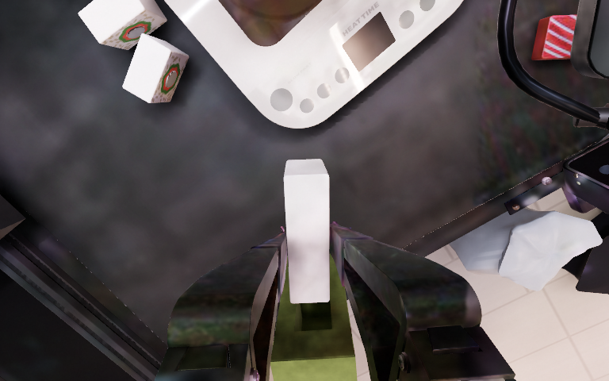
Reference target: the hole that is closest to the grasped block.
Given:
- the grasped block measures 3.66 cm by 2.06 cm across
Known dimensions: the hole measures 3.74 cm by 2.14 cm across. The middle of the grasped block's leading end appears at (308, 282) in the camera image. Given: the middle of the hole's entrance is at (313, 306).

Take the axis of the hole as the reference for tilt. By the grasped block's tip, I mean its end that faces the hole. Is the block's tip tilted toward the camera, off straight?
Yes.
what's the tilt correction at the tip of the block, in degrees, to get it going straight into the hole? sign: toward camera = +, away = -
-1.6°
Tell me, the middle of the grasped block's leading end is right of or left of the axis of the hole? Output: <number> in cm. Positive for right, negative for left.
-0.08
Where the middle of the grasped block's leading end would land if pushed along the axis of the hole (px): (312, 313)
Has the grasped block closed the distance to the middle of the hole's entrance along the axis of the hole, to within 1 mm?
No
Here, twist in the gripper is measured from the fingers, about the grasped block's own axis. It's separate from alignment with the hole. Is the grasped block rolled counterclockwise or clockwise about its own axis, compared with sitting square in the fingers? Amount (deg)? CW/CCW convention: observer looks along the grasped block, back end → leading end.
Clockwise, 1.7°
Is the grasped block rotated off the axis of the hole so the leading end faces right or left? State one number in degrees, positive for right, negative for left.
-5.0
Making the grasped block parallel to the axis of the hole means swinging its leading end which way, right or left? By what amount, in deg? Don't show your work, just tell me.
Right, 5.0°
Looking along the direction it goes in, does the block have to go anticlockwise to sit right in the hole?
No
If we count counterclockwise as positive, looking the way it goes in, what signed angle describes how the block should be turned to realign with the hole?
-3.7°
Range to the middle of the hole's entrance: 19.2 cm
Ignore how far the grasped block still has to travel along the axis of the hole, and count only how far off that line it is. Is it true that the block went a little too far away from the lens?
No
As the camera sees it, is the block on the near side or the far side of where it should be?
the near side
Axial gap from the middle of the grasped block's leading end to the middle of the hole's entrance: 2.23 cm
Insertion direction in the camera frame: [0.12, 0.94, 0.32]
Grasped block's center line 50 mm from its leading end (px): (306, 200)
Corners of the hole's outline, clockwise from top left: (297, 288), (329, 285), (332, 329), (294, 331)
